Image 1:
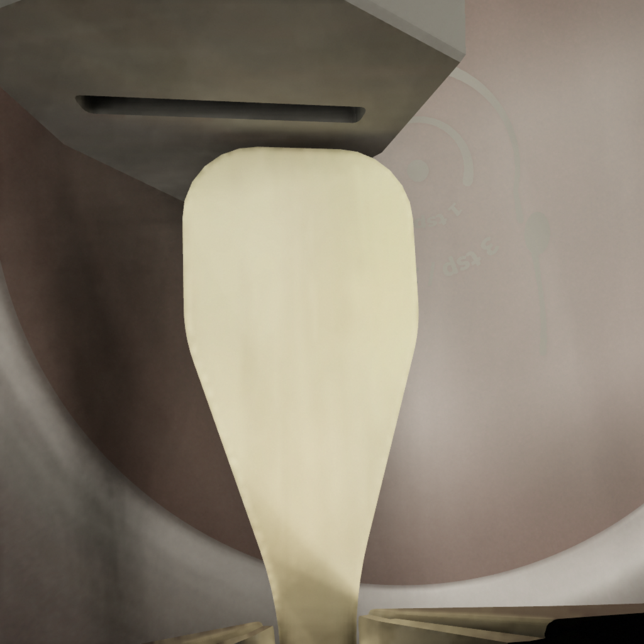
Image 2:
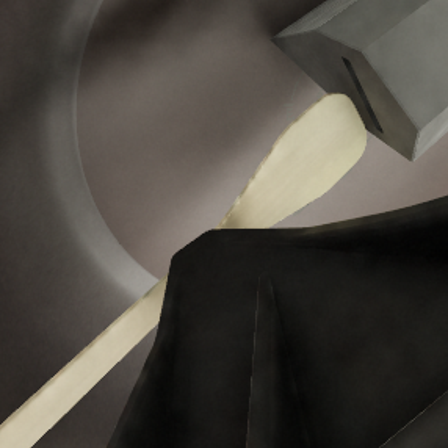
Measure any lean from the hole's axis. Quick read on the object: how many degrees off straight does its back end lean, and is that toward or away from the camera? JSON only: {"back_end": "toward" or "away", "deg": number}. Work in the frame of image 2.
{"back_end": "toward", "deg": 6}
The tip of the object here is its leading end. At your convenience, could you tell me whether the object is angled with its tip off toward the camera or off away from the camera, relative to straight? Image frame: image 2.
Away
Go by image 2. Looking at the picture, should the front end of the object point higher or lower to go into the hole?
lower
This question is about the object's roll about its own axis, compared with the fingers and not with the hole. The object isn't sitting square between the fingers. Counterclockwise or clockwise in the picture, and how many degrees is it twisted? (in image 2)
Clockwise, 6°
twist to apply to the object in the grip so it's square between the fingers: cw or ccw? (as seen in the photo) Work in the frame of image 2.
ccw
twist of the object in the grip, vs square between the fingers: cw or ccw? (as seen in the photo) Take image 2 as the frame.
cw
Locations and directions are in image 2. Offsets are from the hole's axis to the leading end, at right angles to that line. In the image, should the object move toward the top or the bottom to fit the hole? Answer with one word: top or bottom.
top
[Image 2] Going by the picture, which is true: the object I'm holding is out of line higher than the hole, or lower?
lower
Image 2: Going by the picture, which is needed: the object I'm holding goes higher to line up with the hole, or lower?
higher
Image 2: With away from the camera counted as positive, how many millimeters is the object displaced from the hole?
9.7 mm
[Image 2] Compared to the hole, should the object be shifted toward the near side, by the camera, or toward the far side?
Toward the near side, 9.7 mm.
